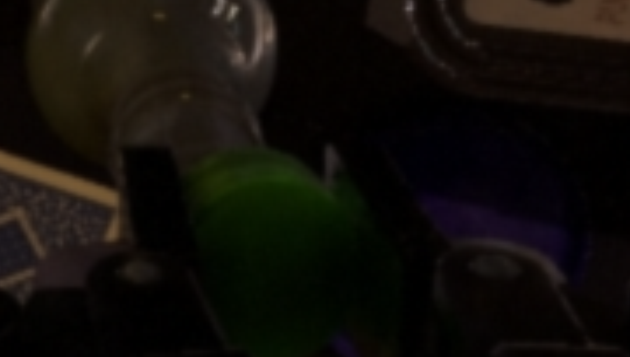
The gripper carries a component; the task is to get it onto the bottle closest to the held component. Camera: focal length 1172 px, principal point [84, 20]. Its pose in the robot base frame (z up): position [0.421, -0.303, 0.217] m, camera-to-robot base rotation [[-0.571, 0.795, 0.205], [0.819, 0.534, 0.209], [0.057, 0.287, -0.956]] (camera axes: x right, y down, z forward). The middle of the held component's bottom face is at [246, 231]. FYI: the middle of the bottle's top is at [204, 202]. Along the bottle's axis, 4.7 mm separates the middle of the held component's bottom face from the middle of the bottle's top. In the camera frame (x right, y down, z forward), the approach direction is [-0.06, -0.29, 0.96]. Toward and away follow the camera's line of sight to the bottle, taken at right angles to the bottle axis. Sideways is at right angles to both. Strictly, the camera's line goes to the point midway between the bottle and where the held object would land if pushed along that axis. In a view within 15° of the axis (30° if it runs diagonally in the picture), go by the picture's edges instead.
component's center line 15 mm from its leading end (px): [266, 268]
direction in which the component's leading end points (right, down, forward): [-0.03, -0.15, 0.99]
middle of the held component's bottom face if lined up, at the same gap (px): [209, 216]
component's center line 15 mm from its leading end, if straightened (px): [268, 283]
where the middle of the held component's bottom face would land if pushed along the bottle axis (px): [240, 216]
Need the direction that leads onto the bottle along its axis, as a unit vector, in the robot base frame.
[0.00, 0.00, -1.00]
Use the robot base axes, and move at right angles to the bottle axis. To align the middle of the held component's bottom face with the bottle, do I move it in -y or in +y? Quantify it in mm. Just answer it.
-y, 5.8 mm
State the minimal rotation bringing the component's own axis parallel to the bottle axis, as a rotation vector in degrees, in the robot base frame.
[-6, 6, 0]
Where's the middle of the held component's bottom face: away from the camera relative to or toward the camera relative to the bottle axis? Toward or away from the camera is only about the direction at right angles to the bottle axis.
away
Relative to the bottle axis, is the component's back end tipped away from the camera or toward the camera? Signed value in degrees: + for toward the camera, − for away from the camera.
8.1
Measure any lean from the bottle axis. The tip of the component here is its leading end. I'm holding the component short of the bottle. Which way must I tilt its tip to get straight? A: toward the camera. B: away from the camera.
A
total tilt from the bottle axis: 8.3°
